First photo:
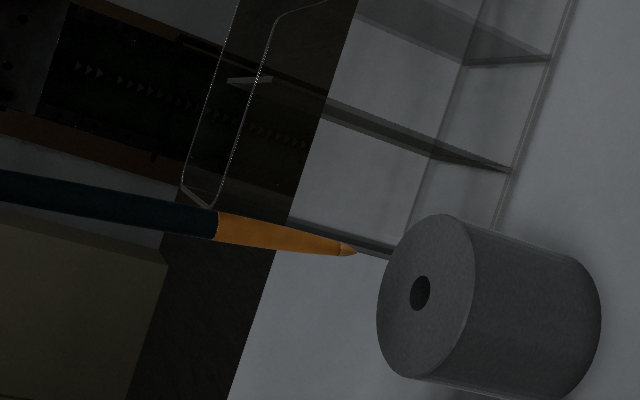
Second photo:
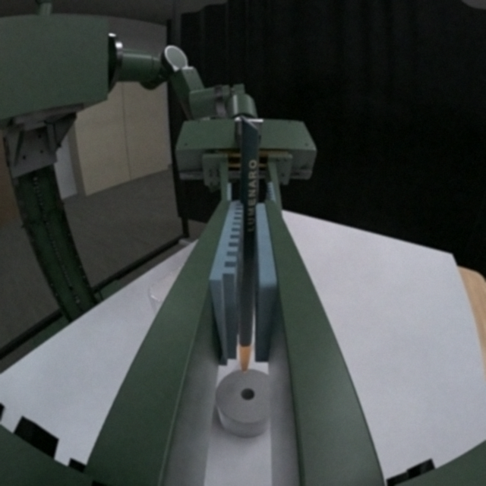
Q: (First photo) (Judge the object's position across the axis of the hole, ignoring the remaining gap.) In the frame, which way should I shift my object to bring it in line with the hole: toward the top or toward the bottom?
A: bottom

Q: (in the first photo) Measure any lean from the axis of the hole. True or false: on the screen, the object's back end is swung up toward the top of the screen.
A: False

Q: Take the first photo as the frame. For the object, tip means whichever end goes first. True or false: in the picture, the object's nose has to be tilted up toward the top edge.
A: False

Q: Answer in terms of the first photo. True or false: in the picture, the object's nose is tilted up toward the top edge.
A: True

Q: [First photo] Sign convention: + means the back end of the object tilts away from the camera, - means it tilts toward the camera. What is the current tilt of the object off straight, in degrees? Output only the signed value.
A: -3.0

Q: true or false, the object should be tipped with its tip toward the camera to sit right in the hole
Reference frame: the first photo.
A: true

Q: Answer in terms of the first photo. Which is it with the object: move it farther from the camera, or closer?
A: Move it closer to the camera, 6 mm.
